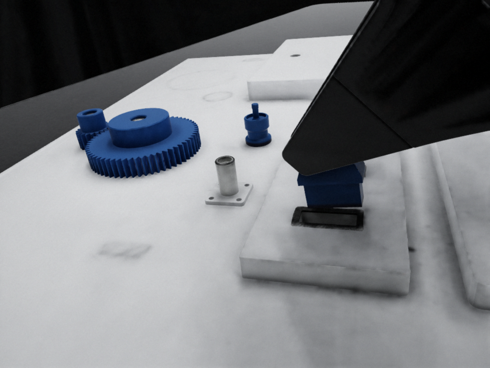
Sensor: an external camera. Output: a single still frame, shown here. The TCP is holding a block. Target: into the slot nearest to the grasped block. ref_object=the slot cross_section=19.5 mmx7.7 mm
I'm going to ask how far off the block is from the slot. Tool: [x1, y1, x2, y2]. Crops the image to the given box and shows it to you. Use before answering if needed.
[270, 120, 400, 250]
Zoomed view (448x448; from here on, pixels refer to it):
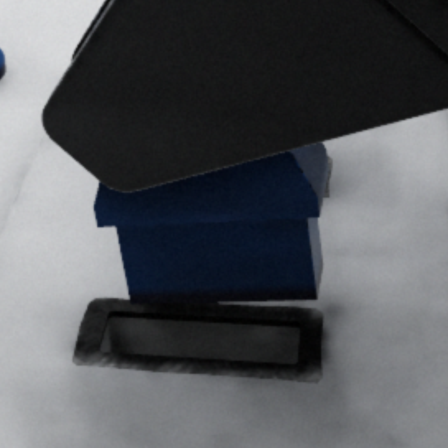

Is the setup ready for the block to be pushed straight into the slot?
Not yet. Tilt the block's back end 7° to the right, pivoting on its leading end. Twist it 3° anticlockwise, as seen from its back end. Move the block 3 mm to the left and 3 mm toward the viewer. Then slide it straight in.

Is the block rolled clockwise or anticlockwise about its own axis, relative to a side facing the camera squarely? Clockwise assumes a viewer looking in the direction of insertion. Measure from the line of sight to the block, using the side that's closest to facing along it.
Clockwise
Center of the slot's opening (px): [199, 336]
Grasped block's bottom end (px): [226, 284]
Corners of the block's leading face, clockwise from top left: [142, 270], [323, 264], [317, 300], [130, 304]
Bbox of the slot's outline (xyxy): [96, 310, 301, 364]
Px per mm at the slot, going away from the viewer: 5.6
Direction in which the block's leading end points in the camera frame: [0.23, 0.87, 0.44]
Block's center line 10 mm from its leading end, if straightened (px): [225, 196]
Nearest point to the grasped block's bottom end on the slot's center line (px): [198, 301]
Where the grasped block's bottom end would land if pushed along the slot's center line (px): [226, 318]
